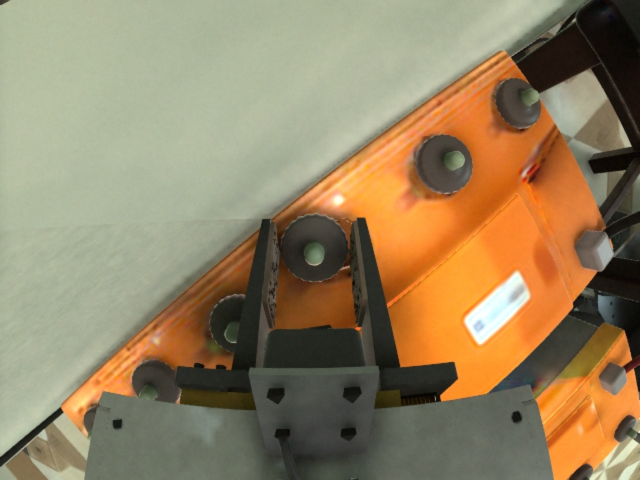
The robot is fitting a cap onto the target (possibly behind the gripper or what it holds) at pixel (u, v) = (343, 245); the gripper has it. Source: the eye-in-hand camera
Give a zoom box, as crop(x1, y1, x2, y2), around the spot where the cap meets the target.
crop(200, 130, 400, 330)
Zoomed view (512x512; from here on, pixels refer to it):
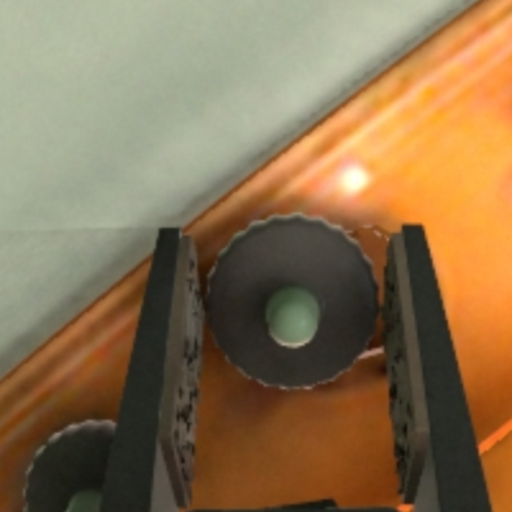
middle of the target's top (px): (367, 295)
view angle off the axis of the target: 8°
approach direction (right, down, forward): [-0.04, -0.07, 1.00]
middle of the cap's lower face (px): (292, 297)
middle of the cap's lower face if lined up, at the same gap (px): (369, 297)
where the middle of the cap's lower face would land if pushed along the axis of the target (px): (292, 295)
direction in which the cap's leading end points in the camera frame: [-0.02, -0.19, 0.98]
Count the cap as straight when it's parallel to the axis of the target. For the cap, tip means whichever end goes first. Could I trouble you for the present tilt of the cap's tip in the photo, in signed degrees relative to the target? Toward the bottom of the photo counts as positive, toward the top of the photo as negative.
-7°
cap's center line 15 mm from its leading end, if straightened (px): (294, 304)
